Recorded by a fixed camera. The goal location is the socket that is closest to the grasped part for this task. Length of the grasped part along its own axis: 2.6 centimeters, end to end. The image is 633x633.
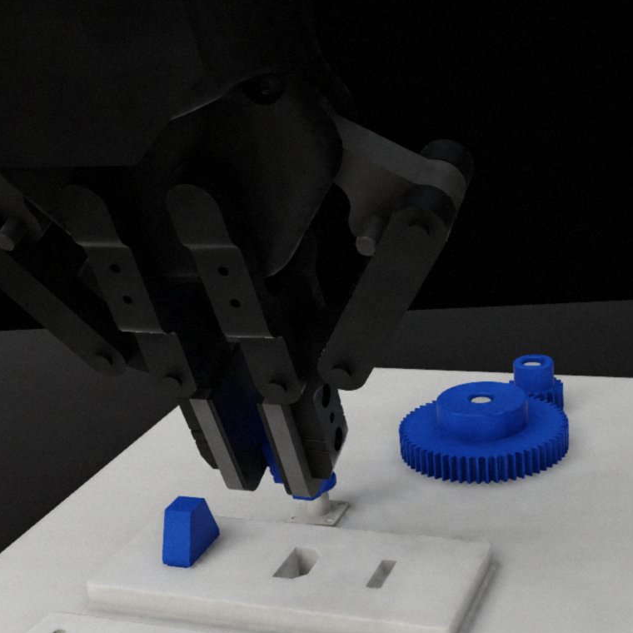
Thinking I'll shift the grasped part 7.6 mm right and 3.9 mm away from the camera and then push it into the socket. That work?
No. That move goes the wrong way. Swing the grasped part's back end 10.4 degrees right and 23.9 degrees away from the camera, pivoting on its leading end. Move the grasped part 7.6 mm left and 3.9 mm away from the camera. Then slide it straight in.
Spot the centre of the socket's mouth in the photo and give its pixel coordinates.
[299, 562]
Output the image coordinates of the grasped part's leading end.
[314, 477]
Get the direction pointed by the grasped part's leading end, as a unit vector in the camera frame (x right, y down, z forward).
[0.25, 0.65, 0.72]
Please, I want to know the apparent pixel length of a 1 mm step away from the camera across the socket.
1.6
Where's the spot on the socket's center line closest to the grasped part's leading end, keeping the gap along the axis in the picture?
[288, 475]
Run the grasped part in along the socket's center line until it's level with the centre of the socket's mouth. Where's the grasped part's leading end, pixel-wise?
[324, 565]
